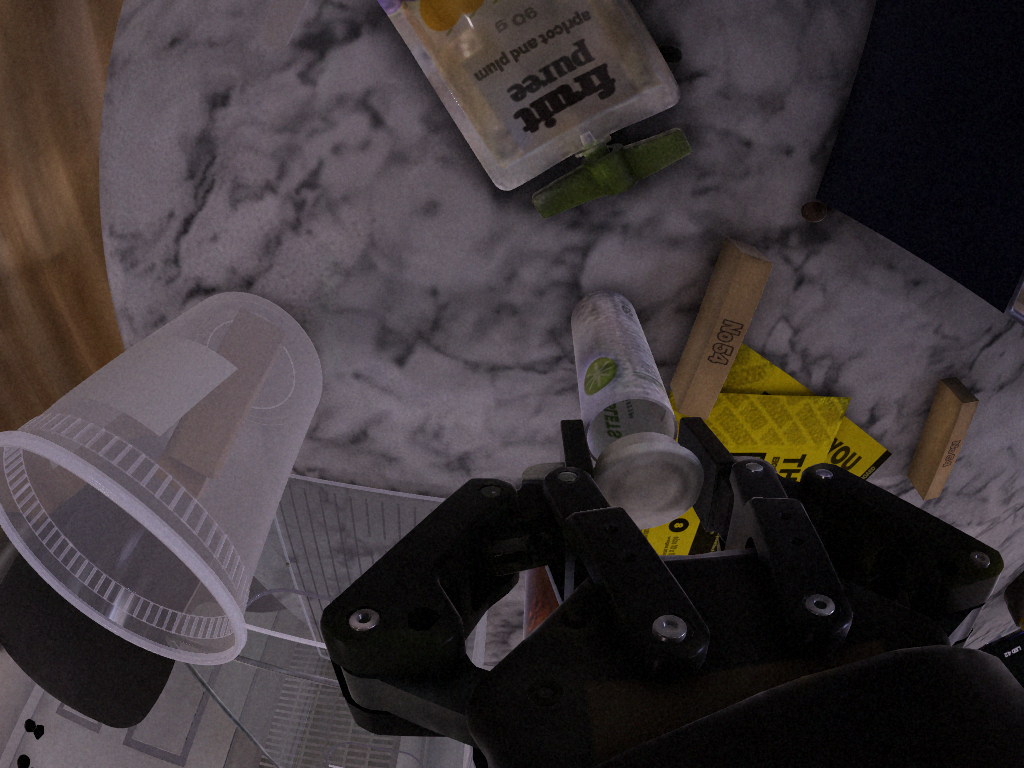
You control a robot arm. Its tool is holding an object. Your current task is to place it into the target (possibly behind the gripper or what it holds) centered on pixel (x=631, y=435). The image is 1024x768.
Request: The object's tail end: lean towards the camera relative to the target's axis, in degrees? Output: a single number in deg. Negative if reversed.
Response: -4
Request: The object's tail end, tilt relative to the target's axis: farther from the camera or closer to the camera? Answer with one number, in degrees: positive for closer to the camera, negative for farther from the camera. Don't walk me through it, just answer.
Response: -4
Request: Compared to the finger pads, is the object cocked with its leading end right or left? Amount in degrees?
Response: 0°
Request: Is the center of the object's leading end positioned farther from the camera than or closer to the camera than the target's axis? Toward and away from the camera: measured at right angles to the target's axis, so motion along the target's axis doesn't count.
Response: Farther
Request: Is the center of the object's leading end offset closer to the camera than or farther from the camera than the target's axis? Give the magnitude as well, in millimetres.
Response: Farther, 3.3 mm
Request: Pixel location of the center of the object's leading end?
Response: (639, 466)
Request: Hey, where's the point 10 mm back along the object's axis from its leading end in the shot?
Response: (645, 491)
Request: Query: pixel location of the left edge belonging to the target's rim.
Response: (587, 445)
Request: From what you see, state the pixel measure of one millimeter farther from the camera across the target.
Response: 2.5
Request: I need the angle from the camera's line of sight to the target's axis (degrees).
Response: 40°
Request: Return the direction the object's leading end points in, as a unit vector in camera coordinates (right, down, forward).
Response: [0.01, -0.59, 0.81]
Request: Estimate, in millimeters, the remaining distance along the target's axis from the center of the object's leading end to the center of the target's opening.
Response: 11.0 mm
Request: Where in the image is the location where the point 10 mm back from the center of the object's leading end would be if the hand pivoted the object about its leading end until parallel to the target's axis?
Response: (644, 489)
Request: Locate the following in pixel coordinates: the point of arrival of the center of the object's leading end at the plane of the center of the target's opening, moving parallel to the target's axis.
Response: (634, 443)
